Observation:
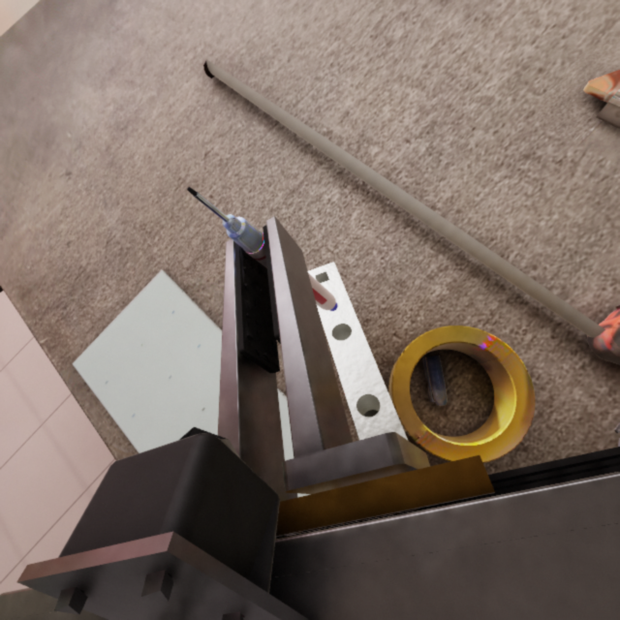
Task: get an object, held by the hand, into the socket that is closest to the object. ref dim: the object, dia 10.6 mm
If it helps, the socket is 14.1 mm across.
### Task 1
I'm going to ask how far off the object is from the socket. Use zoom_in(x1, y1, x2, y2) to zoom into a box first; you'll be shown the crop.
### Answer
zoom_in(260, 250, 380, 370)
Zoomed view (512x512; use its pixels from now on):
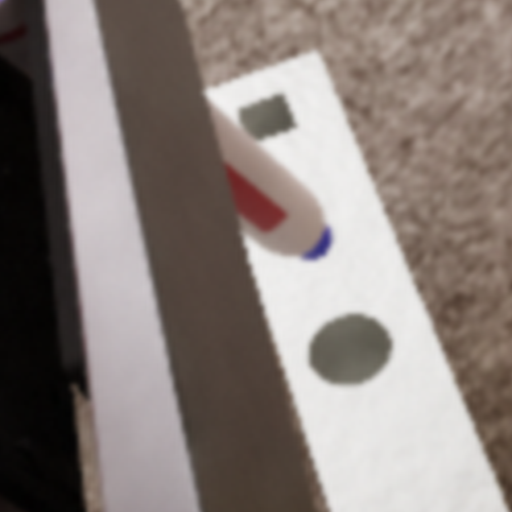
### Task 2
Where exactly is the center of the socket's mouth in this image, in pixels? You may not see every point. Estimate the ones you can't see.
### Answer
(349, 349)
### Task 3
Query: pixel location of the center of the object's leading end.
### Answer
(313, 241)
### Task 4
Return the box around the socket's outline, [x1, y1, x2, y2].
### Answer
[307, 313, 392, 386]
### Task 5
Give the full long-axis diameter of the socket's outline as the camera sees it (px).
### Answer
86
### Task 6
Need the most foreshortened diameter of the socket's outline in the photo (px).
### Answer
71
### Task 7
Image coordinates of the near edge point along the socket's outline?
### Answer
(361, 384)
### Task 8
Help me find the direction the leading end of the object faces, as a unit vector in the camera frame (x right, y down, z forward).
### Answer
[0.41, 0.27, 0.87]
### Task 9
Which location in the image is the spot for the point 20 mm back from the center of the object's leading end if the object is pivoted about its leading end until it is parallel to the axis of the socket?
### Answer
(284, 155)
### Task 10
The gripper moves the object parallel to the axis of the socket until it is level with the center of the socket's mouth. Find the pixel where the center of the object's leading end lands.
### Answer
(350, 350)
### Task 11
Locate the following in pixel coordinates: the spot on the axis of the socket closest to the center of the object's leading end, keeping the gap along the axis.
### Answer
(313, 240)
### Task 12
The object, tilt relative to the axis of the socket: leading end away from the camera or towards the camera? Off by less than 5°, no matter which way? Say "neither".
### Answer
Away
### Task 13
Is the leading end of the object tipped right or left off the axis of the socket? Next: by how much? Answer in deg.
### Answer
14° right
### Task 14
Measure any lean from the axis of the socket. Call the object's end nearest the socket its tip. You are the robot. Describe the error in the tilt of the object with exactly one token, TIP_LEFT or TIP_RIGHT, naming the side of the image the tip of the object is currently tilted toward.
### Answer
TIP_RIGHT
